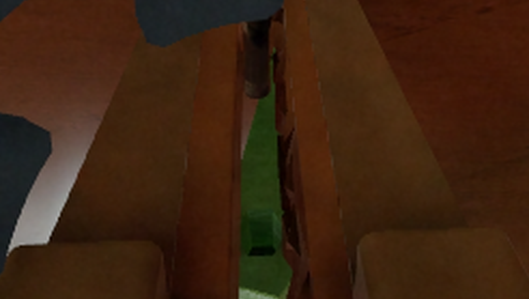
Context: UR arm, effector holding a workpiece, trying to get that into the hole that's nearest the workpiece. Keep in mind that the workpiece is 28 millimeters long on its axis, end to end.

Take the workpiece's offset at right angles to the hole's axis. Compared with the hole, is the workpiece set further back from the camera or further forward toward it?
Further back
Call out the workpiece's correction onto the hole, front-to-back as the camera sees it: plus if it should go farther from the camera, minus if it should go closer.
-8 mm
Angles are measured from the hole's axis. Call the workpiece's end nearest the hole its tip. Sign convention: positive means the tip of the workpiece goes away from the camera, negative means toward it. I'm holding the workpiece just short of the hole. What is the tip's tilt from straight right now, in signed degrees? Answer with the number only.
-24
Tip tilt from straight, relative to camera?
24° toward the camera.
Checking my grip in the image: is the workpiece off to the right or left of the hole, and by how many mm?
Right, 1 mm
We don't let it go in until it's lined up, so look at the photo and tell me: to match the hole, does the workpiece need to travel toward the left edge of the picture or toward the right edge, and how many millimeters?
Toward the left edge, 1 mm
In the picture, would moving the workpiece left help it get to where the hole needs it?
Yes
